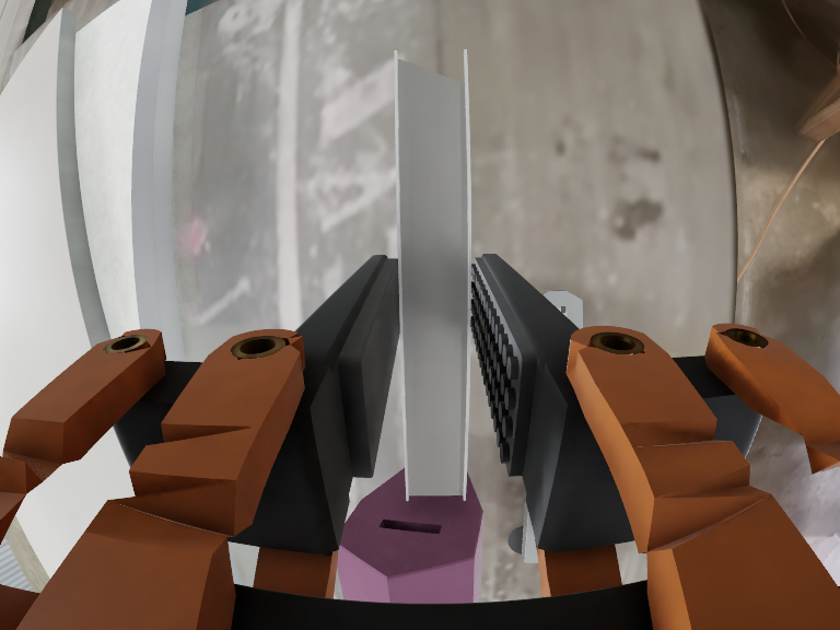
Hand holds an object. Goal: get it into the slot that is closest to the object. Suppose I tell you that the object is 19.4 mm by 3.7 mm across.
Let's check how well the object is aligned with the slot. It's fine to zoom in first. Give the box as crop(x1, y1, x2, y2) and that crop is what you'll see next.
crop(300, 240, 630, 570)
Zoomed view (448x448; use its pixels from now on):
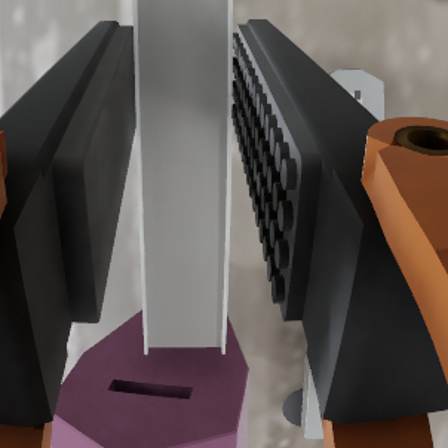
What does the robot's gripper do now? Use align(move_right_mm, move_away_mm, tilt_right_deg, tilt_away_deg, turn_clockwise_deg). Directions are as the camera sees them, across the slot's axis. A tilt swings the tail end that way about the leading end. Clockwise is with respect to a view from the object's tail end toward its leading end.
align(-9.0, -2.1, -2, 6, 12)
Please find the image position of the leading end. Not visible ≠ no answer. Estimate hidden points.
(184, 350)
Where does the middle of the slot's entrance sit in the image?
(150, 389)
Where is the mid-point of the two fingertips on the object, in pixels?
(183, 75)
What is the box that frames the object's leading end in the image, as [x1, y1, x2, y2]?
[144, 344, 225, 354]
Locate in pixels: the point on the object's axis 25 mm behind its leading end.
(184, 263)
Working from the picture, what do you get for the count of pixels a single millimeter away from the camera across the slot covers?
2.3
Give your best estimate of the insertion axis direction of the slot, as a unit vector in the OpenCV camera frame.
[0.05, 0.99, 0.13]
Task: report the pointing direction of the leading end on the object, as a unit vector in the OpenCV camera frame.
[0.02, 0.97, 0.23]
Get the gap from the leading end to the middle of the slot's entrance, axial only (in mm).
10
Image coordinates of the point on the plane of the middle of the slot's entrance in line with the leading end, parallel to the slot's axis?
(186, 382)
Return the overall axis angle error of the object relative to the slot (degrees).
6
